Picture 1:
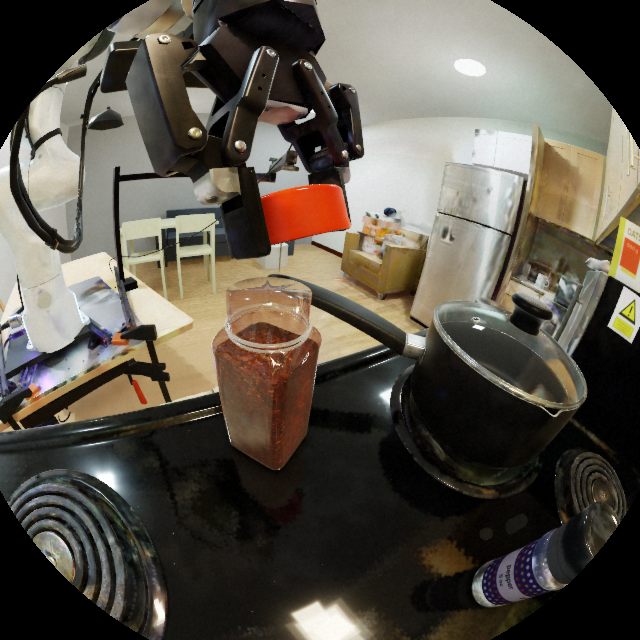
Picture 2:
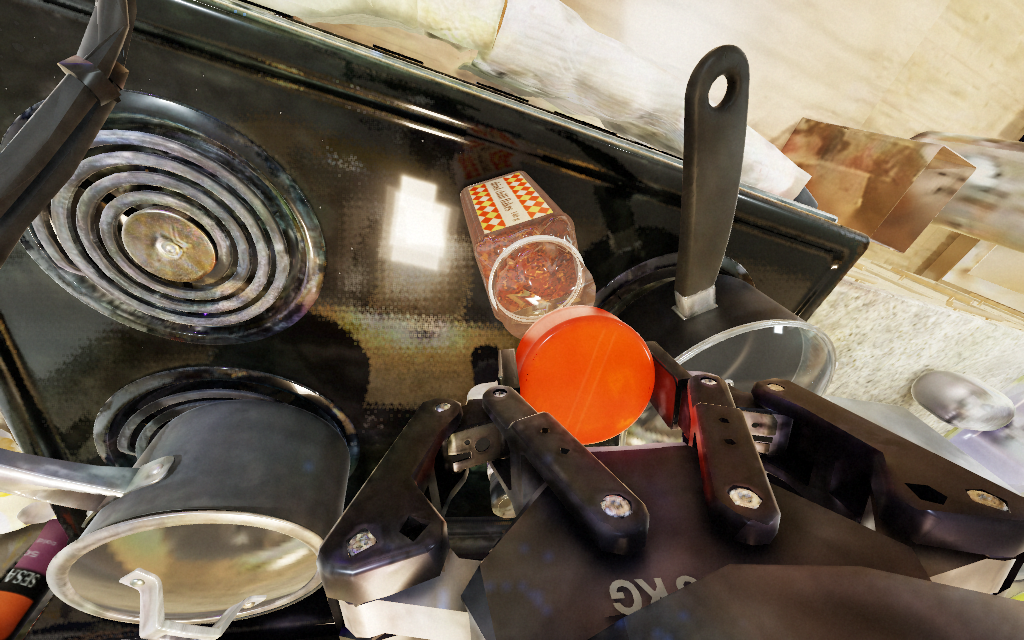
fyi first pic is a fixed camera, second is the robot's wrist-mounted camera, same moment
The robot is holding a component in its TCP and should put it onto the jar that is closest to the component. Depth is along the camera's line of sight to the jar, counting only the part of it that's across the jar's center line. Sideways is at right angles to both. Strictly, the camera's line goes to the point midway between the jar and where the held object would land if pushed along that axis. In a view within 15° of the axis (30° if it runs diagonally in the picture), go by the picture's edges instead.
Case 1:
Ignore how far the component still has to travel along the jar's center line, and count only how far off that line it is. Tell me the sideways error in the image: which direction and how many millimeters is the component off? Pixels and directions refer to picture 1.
Right, 13.3 mm

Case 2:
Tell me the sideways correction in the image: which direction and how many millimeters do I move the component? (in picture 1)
Left, 13.3 mm

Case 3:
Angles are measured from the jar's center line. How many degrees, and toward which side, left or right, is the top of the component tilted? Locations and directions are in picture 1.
18.4 degrees, left

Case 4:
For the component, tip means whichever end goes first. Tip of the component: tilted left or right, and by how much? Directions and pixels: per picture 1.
Right by 18.4°

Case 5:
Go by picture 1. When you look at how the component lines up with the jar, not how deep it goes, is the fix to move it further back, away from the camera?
Yes

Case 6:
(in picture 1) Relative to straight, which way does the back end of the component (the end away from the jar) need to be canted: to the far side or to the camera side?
Camera side

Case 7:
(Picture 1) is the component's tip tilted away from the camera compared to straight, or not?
no
